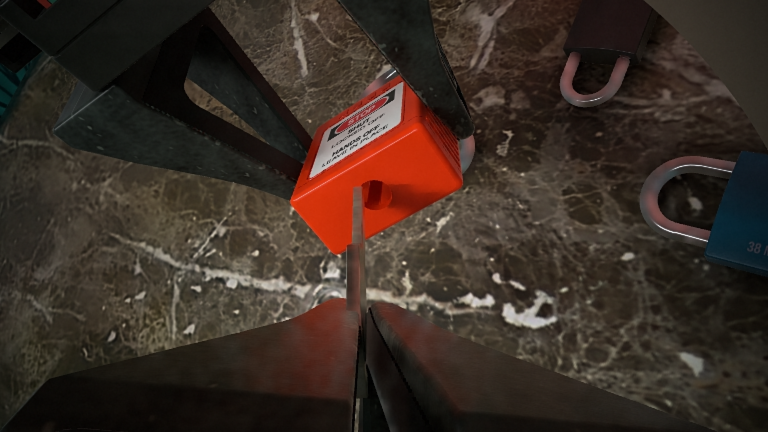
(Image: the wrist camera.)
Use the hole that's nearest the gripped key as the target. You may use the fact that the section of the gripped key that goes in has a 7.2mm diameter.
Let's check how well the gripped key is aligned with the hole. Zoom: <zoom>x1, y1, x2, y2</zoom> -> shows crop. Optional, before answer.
<zoom>300, 160, 440, 300</zoom>
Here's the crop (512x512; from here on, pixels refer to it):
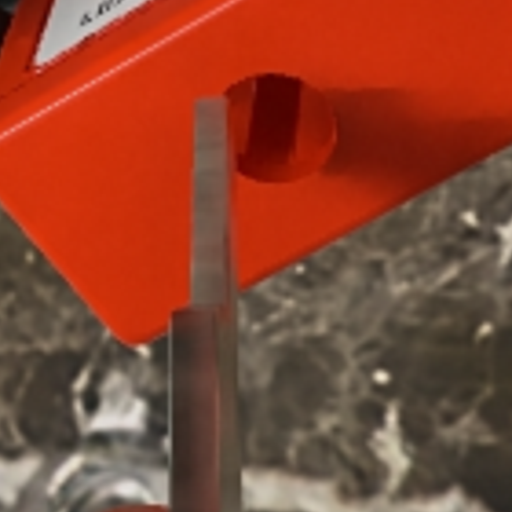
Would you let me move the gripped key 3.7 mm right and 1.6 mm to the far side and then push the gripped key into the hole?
Not yet. Swing the gripped key's rear end 4.6° left, pivoting on its leading end. Then make that move, and slide it straight in.
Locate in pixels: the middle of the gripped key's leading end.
(216, 125)
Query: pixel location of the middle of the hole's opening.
(273, 129)
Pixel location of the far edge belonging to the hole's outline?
(265, 182)
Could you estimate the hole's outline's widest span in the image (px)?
126 px
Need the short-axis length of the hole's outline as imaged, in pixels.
109 px
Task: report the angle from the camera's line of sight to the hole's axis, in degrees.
29.8°
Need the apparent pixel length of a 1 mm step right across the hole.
15.1
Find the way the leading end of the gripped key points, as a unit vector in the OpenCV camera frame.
[-0.03, -0.52, 0.86]
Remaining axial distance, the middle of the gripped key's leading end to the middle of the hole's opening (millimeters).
3.5 mm
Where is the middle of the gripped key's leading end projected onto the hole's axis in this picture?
(270, 155)
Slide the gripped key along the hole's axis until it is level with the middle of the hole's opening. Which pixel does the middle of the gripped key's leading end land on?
(221, 99)
